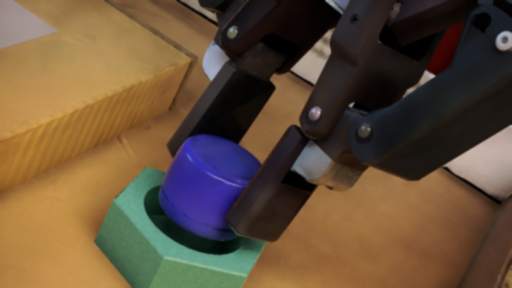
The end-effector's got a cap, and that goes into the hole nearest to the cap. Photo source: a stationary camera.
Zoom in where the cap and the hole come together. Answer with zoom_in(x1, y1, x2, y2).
zoom_in(60, 108, 240, 288)
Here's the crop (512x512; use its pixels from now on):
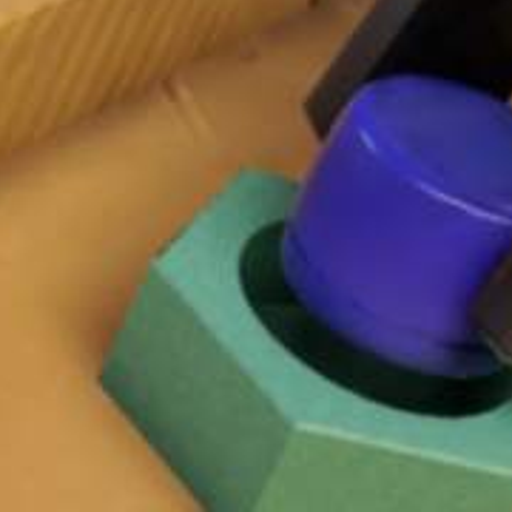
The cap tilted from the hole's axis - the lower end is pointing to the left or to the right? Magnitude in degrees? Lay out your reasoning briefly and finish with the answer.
Lower end at [399, 296]
20 mm back along its center line: [469, 155]
If it were straight, that would be at [470, 157]
The difference has a component of 2.0 px to the left
At about 9.03 px/mm, that's 2.0 / 9.03 = 0.2 mm
Its rear end leans asin(0.2 / 20) = 1° that way, so its lower end points to the right
Final answer: 1° right
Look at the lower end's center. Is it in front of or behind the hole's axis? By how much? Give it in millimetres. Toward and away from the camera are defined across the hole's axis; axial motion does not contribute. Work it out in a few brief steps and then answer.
Lower end at [399, 296], hole at [382, 314]
Gap along the axis ≈ 1.8 mm
Pushed straight in, it lands at [393, 309]
Its miss has a component of 9.4 px away from the viewer
Scale that way ≈ 4.53 px/mm
Offset = 9.4 / 4.53 = 2.1 mm
Final answer: 2.1 mm behind
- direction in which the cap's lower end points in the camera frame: [-0.41, 0.81, 0.41]
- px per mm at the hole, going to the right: 8.8
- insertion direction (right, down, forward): [-0.42, 0.80, 0.43]
